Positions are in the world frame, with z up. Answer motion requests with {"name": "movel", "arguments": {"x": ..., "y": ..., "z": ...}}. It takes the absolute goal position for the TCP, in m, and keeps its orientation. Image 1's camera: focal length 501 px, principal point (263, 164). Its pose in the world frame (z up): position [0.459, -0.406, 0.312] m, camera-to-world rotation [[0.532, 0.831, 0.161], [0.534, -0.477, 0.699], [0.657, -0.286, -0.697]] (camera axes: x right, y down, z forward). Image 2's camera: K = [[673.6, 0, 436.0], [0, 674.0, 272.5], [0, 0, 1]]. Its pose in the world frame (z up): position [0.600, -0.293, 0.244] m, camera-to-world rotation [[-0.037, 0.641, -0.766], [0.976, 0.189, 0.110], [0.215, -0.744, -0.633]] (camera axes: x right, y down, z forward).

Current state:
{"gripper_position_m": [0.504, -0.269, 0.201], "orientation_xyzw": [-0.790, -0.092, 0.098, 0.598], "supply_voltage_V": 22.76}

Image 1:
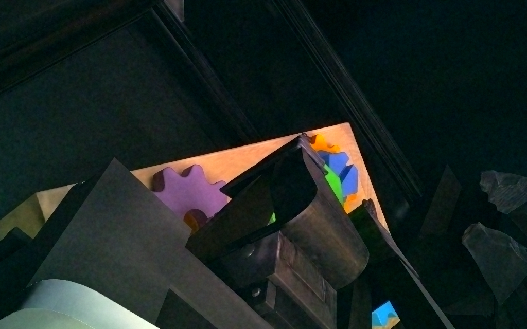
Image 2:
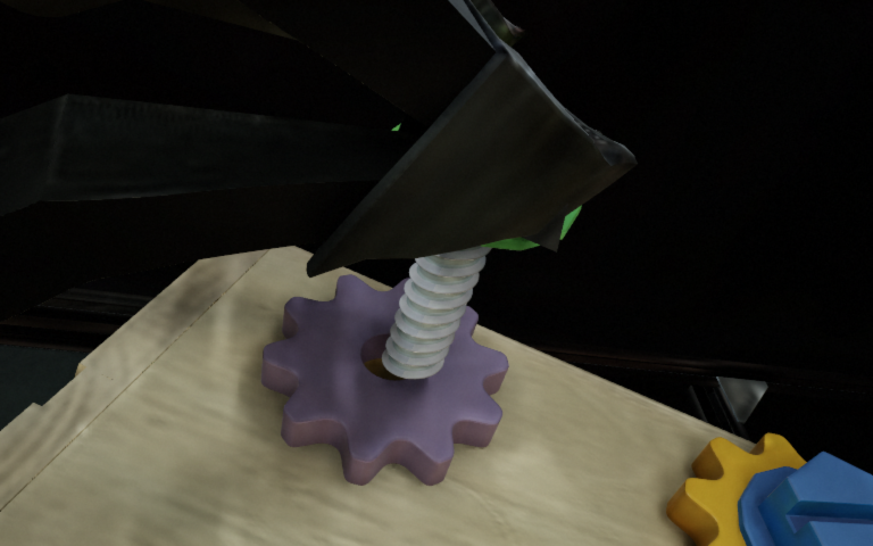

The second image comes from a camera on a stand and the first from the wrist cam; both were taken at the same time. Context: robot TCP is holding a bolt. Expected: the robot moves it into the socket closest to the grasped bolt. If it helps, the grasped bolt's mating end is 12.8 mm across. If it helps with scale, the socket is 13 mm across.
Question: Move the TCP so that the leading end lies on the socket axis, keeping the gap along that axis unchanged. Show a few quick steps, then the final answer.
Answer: Now at [0.504, -0.269, 0.201]
Move by [-0.006, -0.003, 0.000]
x: 0.504 - 0.006 = 0.498
y: -0.269 - 0.003 = -0.272
z: 0.201 + 0.000 = 0.201
Answer: {"name": "movel", "arguments": {"x": 0.498, "y": -0.272, "z": 0.201}}

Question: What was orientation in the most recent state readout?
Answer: [-0.790, -0.092, 0.098, 0.598]
